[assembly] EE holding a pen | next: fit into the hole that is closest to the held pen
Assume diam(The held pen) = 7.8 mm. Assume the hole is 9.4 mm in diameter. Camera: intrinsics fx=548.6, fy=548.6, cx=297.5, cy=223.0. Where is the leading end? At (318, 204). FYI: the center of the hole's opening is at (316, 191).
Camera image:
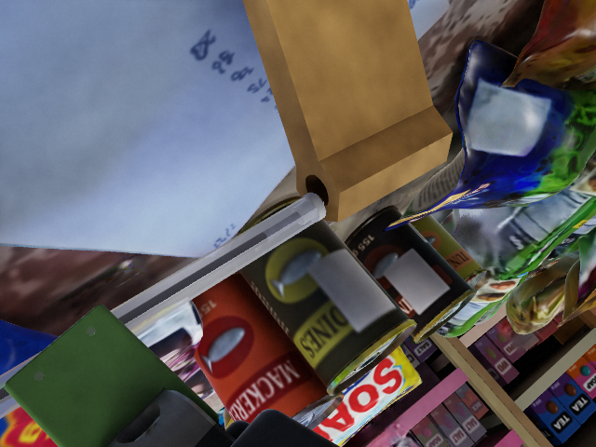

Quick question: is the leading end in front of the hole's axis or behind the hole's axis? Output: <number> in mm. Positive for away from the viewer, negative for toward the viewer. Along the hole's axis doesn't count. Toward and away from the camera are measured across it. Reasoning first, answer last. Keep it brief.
Leading end at (318, 204), hole at (316, 191)
Gap along the axis ≈ 0.6 mm
Pushed straight in, it lands at (319, 203)
Its miss has a component of 3.0 px away from the viewer
Scale that way ≈ 1.91 px/mm
Offset = 3.0 / 1.91 = 1.6 mm
So: +1.6
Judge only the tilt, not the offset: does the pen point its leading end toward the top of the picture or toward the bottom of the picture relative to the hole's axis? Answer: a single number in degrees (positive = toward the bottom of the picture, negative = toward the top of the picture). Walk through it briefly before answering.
Leading end at (318, 204)
50 mm back along its center line: (153, 304)
If it were straight, that would be at (148, 295)
The difference has a component of 10.2 px toward the bottom of the picture
At about 4.42 px/mm, that's 10.2 / 4.42 = 2.3 mm
Its back end leans asin(2.3 / 50) = 3° that way, so its leading end points toward the top of the picture
So: -3
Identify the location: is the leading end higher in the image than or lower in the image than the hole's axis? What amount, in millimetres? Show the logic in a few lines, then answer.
Leading end at (318, 204), hole at (316, 191)
Gap along the axis ≈ 0.6 mm
Pushed straight in, it lands at (319, 203)
Its miss has a component of 12.2 px toward the bottom of the picture
Scale that way ≈ 3.76 px/mm
Offset = 12.2 / 3.76 = 3.2 mm
So: lower, 3.2 mm
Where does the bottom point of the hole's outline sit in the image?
(325, 207)
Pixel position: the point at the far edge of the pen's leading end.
(311, 207)
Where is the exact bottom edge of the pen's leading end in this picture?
(325, 216)
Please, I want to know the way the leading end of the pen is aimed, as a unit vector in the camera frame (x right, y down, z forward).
[0.76, -0.47, 0.44]
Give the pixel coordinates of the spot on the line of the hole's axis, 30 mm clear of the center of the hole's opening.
(221, 240)
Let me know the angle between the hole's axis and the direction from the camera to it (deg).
59 degrees
